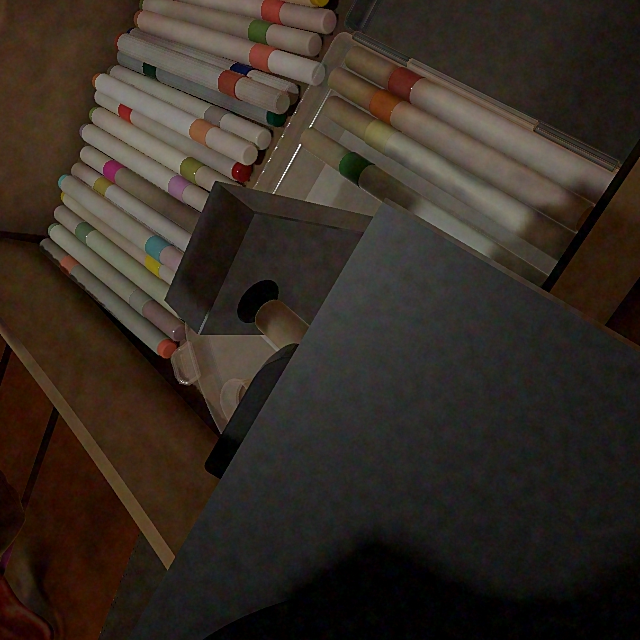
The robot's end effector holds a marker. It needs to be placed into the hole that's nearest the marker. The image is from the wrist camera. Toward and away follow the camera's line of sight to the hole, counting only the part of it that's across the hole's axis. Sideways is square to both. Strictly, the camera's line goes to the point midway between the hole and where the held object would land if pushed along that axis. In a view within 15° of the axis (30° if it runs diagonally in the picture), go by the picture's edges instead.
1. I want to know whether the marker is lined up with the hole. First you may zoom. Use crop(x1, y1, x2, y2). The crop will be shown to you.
crop(190, 230, 360, 400)
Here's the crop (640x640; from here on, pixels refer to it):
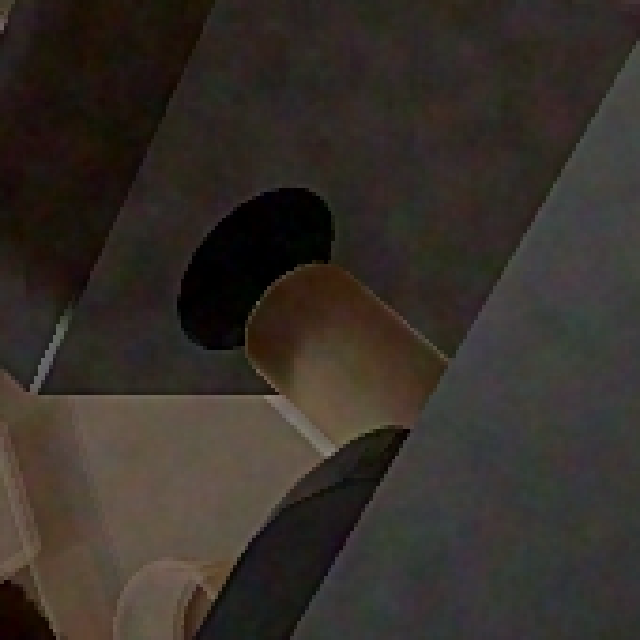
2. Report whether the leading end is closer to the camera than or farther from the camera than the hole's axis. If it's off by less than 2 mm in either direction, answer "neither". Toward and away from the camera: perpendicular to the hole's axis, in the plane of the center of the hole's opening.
closer
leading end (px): (293, 313)
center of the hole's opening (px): (257, 270)
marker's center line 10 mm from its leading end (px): (377, 389)
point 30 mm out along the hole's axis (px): (503, 492)
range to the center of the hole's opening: 20.8 cm
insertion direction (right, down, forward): [-0.64, -0.55, 0.54]
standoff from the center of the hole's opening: 13 mm
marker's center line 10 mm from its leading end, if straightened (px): (378, 390)
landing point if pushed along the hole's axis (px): (193, 223)
